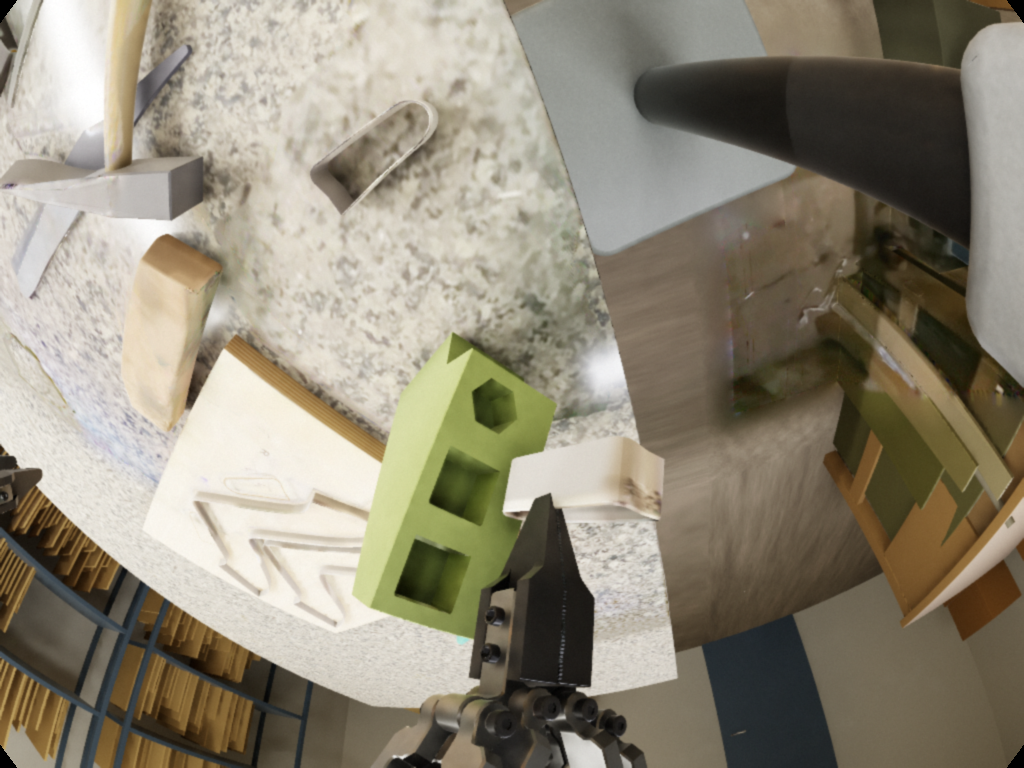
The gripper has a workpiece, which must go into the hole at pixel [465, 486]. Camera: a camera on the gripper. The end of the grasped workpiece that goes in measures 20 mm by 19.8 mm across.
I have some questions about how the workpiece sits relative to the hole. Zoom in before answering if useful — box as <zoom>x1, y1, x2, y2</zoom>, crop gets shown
<zoom>370, 350, 690, 670</zoom>
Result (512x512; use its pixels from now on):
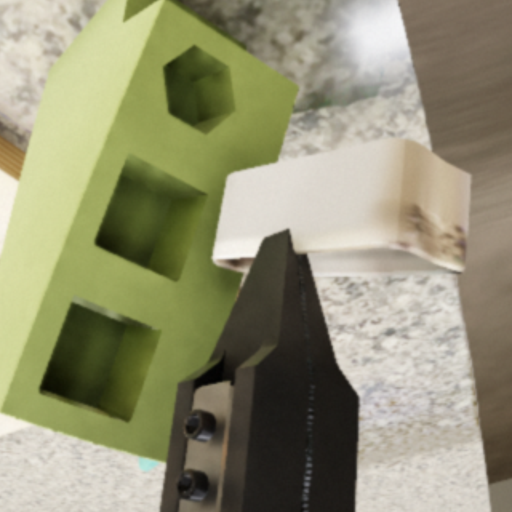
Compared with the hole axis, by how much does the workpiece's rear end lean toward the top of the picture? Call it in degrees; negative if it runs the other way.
-1
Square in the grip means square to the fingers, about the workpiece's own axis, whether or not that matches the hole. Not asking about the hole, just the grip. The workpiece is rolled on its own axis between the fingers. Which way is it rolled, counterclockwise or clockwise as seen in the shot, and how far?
Counterclockwise, 8°
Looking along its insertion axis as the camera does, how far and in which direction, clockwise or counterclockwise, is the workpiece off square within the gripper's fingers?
It's 8° counterclockwise off square in the fingers.
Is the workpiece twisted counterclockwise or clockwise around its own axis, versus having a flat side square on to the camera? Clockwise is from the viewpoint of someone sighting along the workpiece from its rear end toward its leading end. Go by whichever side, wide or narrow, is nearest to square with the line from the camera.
Clockwise
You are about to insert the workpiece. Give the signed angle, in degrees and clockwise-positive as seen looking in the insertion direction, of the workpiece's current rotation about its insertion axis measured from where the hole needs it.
-7°
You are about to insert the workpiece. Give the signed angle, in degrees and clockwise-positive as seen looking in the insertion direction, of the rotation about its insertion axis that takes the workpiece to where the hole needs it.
+7°
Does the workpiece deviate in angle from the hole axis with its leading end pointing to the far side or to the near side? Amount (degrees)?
7° to the near side
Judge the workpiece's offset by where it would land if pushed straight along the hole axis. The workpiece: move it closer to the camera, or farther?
Closer
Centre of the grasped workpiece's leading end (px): (231, 227)
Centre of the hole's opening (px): (153, 218)
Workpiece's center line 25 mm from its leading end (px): (311, 221)
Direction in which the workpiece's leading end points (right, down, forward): [-0.66, 0.23, 0.72]
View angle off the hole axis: 29°
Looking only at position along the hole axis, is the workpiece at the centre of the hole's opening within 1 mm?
No
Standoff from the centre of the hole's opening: 9.1 mm
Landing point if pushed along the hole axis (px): (209, 229)
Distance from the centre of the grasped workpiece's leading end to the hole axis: 15.8 mm
